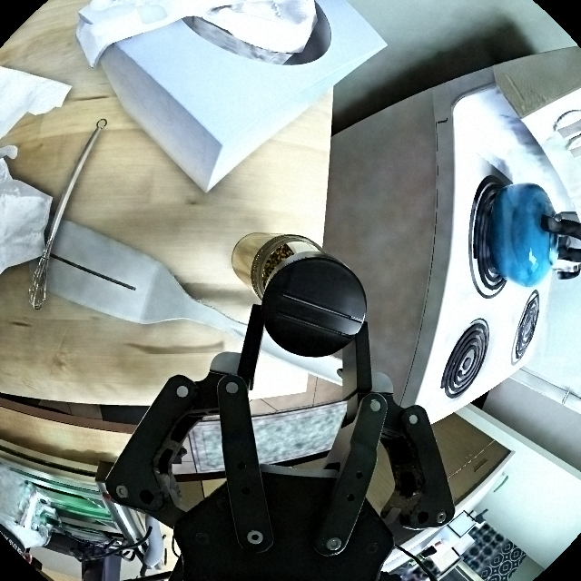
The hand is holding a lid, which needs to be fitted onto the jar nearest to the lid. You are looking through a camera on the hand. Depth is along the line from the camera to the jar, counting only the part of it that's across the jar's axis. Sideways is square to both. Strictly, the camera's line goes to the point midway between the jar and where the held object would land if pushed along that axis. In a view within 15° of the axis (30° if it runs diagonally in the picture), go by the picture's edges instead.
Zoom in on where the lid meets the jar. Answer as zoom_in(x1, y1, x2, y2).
zoom_in(230, 200, 430, 400)
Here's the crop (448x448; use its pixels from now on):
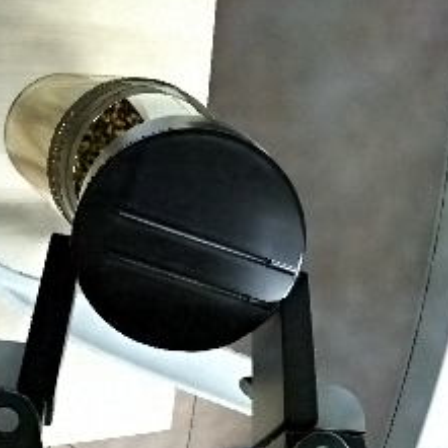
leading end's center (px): (182, 219)
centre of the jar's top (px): (152, 173)
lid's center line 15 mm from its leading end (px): (188, 240)
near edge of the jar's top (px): (76, 133)
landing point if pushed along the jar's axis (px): (161, 207)
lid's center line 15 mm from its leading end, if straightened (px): (213, 237)
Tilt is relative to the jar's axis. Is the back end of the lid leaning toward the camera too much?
Yes
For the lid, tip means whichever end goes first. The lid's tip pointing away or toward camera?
away
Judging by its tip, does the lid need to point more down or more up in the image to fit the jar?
down
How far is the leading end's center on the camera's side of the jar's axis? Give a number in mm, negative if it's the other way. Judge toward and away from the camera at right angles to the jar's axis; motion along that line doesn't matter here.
-6.5
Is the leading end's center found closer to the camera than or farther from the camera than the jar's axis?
farther
